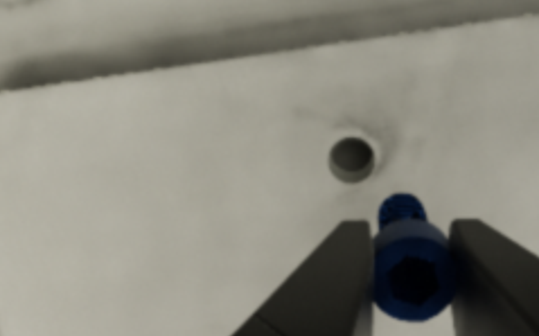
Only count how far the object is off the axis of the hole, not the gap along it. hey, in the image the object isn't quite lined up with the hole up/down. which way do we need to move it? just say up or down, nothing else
up
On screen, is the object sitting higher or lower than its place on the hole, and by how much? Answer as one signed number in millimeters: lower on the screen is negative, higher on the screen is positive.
-6.7 mm
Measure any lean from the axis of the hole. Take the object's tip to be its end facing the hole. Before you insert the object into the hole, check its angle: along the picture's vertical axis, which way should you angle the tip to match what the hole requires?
Down
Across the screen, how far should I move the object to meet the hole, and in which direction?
8.5 mm to the left
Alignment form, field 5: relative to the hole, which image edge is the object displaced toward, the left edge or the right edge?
Right edge
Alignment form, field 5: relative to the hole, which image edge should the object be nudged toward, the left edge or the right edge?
Left edge
